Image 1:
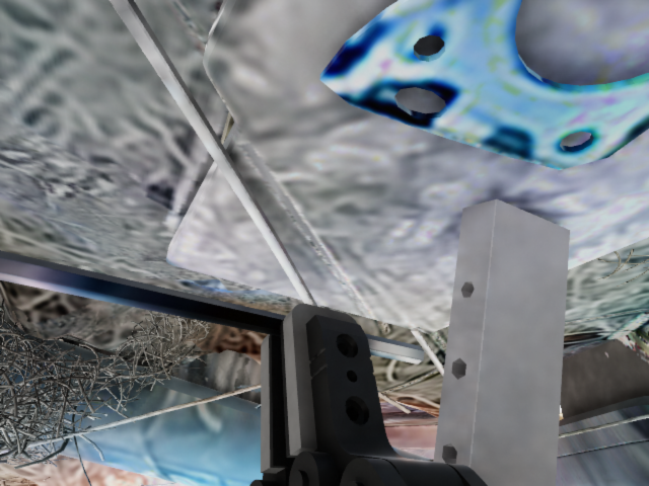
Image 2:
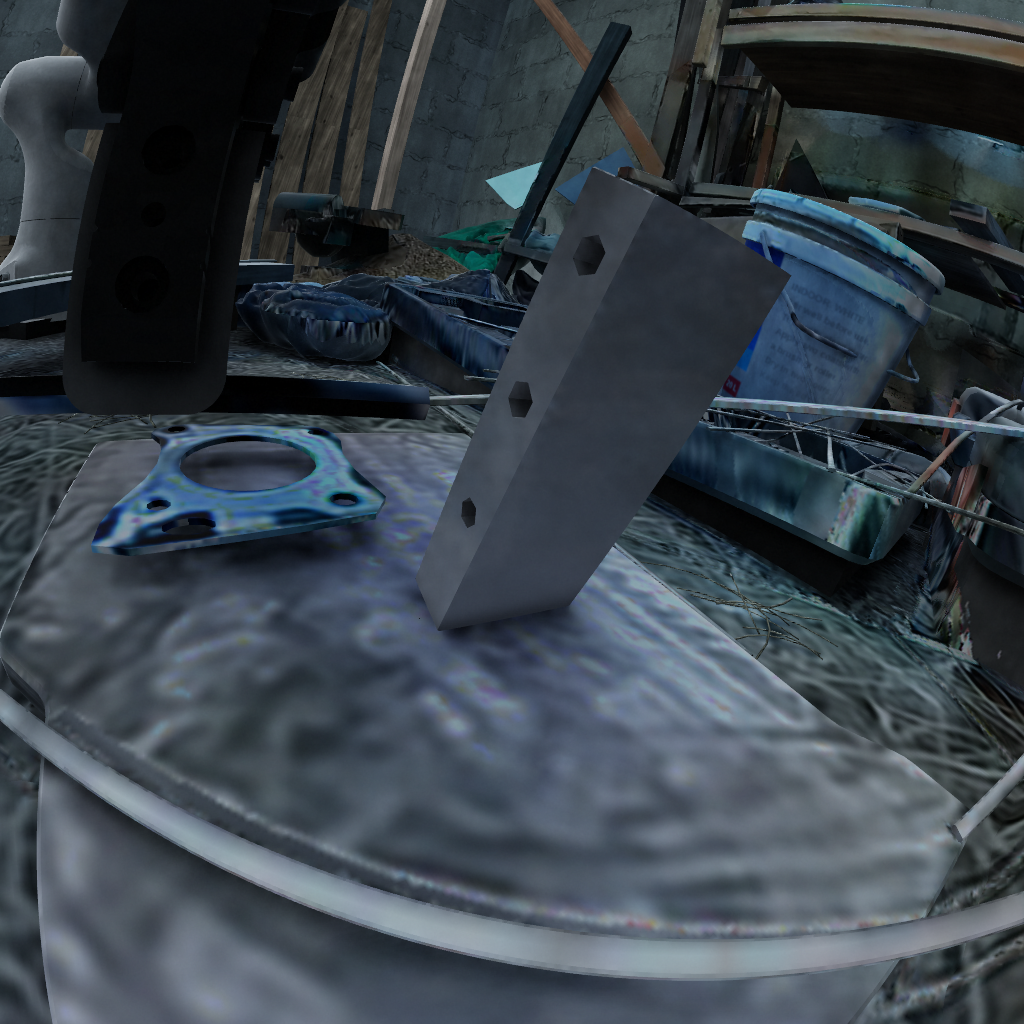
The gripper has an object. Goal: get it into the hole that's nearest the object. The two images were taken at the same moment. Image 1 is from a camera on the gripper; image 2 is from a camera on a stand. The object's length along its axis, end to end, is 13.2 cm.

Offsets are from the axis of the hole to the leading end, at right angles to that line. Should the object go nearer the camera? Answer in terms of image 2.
Yes

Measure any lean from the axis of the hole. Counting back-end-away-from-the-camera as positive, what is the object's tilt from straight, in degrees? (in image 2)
3 degrees

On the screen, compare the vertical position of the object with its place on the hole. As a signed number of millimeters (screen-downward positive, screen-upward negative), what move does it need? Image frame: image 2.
-1.6 mm

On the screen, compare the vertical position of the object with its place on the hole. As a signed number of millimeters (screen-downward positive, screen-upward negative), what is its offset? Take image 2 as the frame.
+1.6 mm

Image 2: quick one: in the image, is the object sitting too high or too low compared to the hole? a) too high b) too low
b
